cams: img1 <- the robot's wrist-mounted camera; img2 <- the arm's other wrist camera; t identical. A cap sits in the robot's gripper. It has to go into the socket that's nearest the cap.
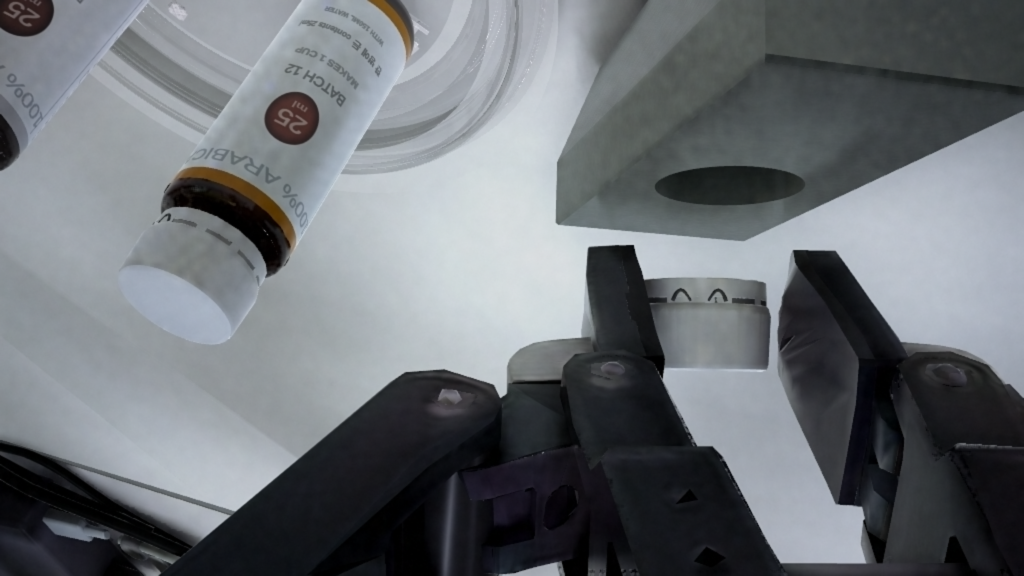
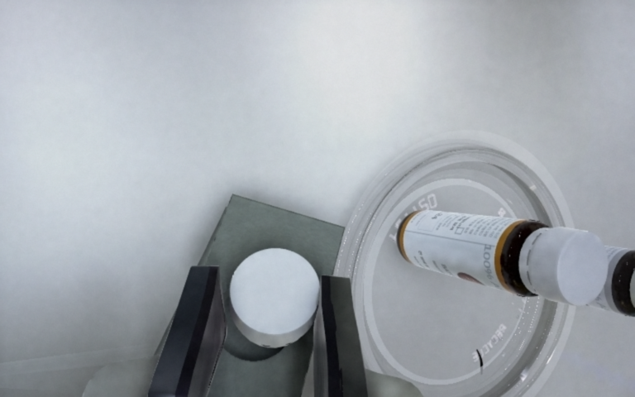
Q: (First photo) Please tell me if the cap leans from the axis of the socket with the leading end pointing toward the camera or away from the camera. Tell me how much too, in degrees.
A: toward, 6°
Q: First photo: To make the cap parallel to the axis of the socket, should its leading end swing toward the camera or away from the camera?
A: away
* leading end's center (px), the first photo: (698, 282)
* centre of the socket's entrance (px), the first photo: (729, 186)
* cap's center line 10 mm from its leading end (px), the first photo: (697, 347)
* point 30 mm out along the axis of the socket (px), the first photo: (729, 376)
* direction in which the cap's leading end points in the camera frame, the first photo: [0.02, -1.00, 0.07]
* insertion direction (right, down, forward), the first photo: [0.03, -0.98, 0.18]
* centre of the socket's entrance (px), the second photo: (255, 318)
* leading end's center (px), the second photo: (273, 307)
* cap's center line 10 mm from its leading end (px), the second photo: (275, 293)
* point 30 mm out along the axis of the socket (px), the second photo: (255, 293)
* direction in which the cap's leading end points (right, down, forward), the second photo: [-0.11, 0.51, 0.85]
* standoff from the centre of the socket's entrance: 15.5 mm
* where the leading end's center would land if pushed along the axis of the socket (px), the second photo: (271, 318)
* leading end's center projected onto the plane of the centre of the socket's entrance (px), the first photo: (698, 186)
